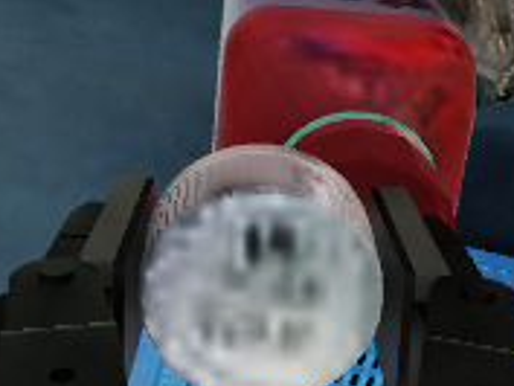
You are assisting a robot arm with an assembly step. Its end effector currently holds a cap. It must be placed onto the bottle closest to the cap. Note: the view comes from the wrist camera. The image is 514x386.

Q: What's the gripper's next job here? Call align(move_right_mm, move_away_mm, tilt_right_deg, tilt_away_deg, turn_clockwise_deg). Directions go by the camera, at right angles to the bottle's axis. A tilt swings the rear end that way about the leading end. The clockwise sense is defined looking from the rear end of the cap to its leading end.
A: align(19.3, 5.0, 0, 4, 0)
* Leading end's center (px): (258, 249)
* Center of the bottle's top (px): (365, 240)
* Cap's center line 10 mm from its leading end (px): (259, 279)
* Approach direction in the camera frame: [0.01, -0.32, 0.95]
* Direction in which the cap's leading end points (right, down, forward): [0.02, -0.26, 0.97]
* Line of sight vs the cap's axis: 29°
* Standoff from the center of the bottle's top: 5.8 mm
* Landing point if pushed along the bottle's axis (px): (258, 231)
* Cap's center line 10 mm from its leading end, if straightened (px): (260, 282)
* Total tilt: 4°
